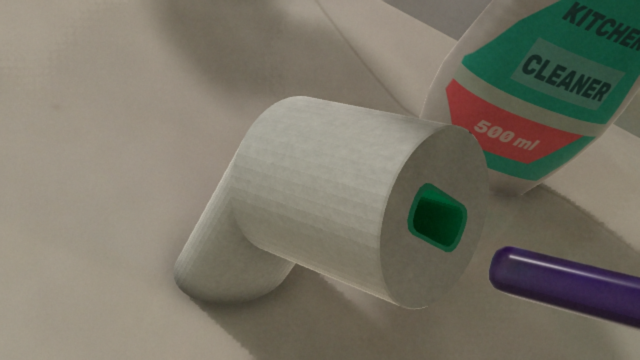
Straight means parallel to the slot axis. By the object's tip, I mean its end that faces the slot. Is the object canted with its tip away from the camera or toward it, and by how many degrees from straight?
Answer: Tip toward the camera, 15°
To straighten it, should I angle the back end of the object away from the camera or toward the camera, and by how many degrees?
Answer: Toward the camera, 15 degrees
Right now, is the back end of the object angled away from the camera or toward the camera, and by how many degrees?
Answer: Away from the camera, 15 degrees
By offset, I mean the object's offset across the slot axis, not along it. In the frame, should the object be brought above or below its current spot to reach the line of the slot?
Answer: Above
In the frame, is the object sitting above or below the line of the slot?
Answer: Below
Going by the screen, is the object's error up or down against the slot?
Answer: The error is down on the screen.
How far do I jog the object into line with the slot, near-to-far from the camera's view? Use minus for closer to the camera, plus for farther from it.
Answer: +6.1 mm
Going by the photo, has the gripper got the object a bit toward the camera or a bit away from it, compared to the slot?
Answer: A bit toward the camera, 6.1 mm.
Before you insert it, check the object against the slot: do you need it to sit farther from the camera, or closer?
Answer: Farther
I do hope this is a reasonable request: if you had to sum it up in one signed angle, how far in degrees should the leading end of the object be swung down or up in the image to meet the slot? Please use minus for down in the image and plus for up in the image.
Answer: +4°
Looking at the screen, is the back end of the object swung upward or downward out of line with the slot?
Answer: upward
